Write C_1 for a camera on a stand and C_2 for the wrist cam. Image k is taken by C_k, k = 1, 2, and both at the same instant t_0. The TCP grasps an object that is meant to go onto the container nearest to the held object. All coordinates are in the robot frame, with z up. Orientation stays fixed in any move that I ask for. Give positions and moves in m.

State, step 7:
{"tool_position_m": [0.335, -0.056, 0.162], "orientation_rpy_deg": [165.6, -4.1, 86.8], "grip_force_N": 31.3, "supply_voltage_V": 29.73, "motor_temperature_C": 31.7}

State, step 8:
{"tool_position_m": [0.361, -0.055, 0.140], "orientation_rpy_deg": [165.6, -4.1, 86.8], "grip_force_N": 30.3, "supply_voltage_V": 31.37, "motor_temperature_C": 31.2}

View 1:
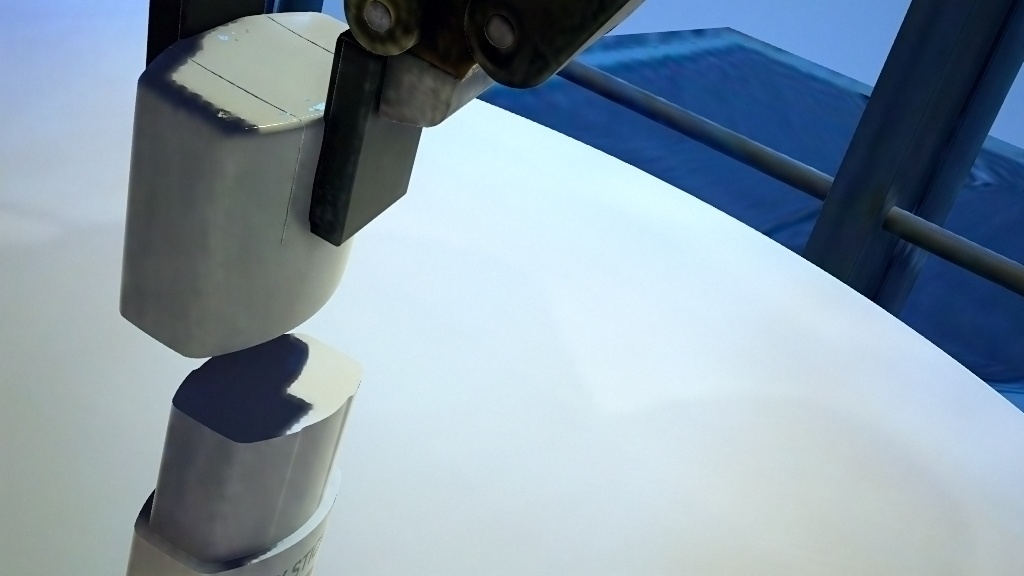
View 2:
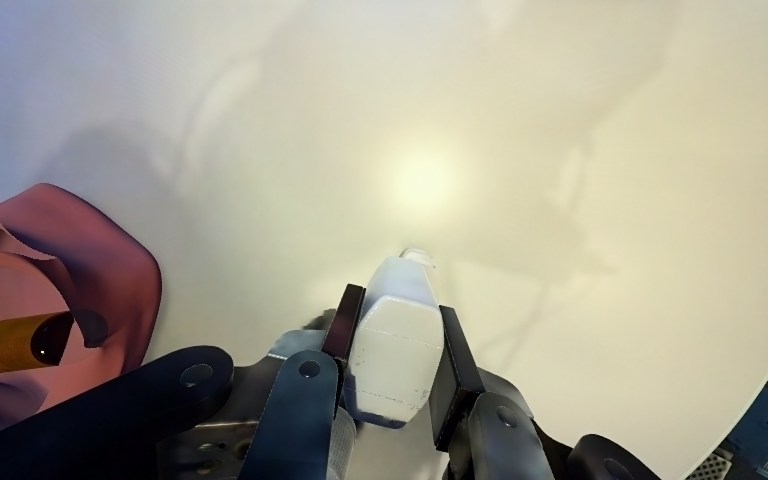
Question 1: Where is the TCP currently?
[0.361, -0.055, 0.140]
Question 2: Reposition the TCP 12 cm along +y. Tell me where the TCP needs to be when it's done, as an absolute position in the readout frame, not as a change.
[0.361, 0.065, 0.140]
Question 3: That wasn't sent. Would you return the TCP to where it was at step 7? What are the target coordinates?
[0.335, -0.056, 0.162]
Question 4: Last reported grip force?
30.3 N
